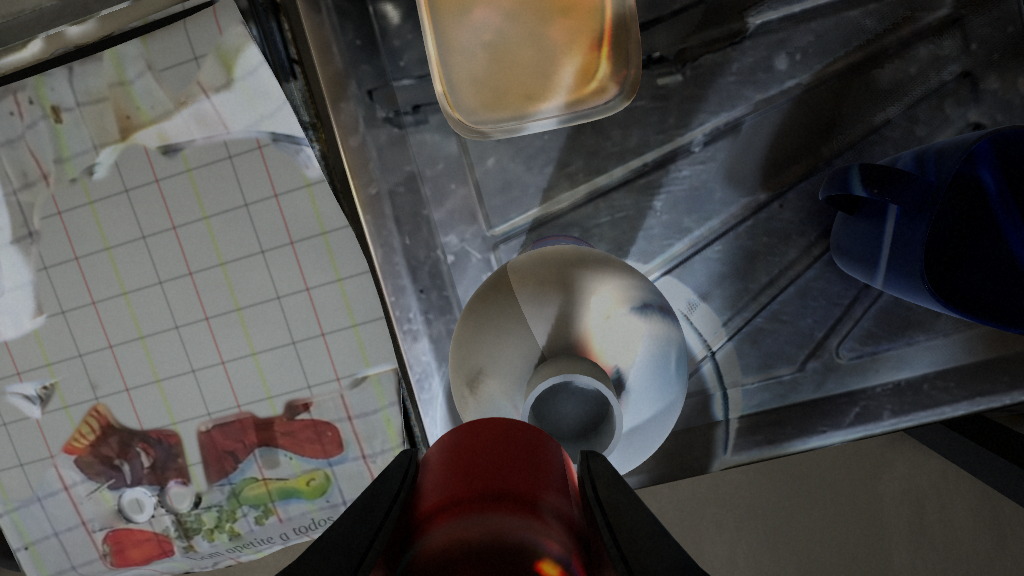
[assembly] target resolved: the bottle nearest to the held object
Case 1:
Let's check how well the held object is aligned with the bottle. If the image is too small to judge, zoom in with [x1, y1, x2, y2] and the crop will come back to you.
[320, 216, 680, 576]
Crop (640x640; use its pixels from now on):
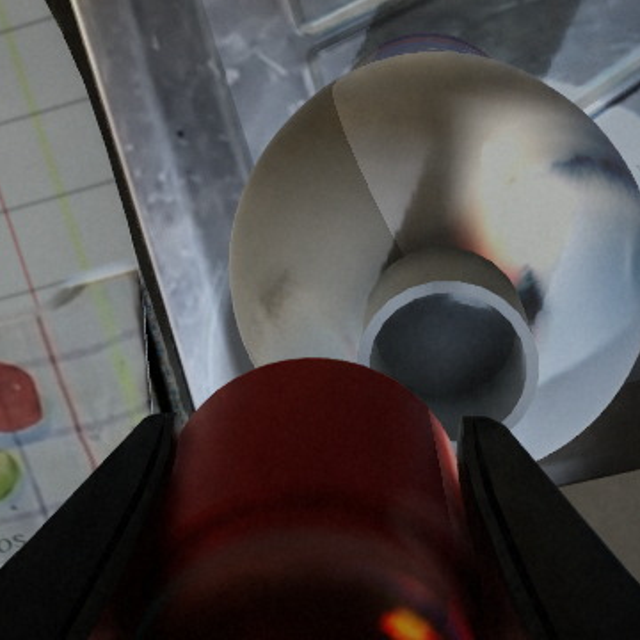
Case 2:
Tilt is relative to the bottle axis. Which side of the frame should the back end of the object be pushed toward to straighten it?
Left
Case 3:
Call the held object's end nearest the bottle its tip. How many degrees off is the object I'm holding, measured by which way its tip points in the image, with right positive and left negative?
-5°
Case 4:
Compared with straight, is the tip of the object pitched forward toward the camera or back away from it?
The tip is pitched forward toward the camera.
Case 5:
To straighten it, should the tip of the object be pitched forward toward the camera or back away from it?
The tip should be pitched back away from the camera.
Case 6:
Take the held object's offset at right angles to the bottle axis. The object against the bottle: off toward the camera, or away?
away
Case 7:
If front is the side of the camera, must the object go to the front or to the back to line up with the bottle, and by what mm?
To the front, 2.0 mm.
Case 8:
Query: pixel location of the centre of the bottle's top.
x=447, y=368
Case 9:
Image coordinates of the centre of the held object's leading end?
x=314, y=483
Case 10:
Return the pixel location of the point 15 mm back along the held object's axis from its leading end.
x=310, y=588
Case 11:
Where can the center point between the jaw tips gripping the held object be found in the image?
x=313, y=474
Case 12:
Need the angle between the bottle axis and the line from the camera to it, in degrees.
22
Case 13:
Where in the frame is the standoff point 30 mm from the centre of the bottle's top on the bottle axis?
x=458, y=491
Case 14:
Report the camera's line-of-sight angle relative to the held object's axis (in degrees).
33
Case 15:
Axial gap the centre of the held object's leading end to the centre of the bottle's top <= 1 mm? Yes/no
no
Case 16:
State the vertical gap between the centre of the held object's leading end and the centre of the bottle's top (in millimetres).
27.2
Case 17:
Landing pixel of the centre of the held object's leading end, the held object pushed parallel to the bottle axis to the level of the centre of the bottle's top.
x=336, y=375
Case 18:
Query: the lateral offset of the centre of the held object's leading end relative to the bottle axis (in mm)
13.9
